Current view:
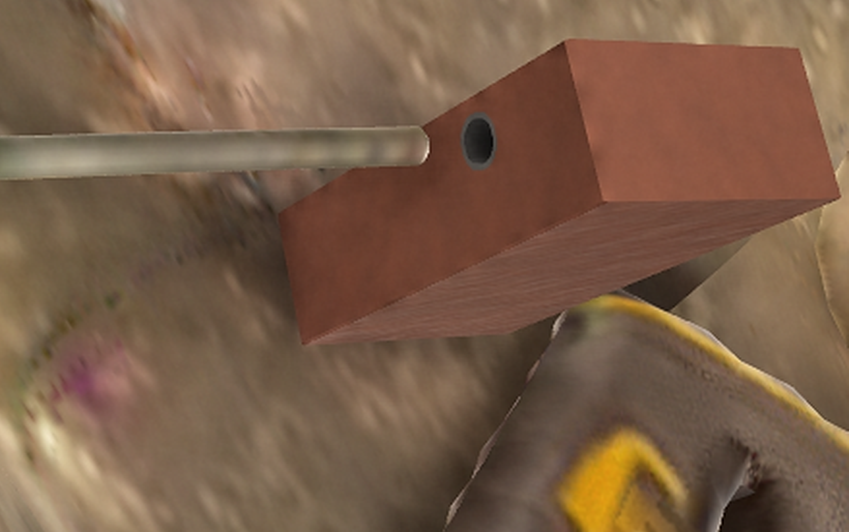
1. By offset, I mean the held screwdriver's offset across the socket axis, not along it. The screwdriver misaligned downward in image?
Yes
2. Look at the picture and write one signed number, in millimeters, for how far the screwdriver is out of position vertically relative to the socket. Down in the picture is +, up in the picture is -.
+0.7 mm
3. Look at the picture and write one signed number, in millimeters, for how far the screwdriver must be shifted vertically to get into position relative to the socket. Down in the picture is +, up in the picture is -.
-0.7 mm
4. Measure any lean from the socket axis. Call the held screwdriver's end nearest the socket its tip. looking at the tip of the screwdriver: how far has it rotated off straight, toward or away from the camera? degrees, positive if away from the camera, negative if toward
-4°
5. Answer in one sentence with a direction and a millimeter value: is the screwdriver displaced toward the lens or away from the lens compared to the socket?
It is displaced 6.1 mm away from the lens.
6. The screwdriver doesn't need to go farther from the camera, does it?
No, it doesn't.
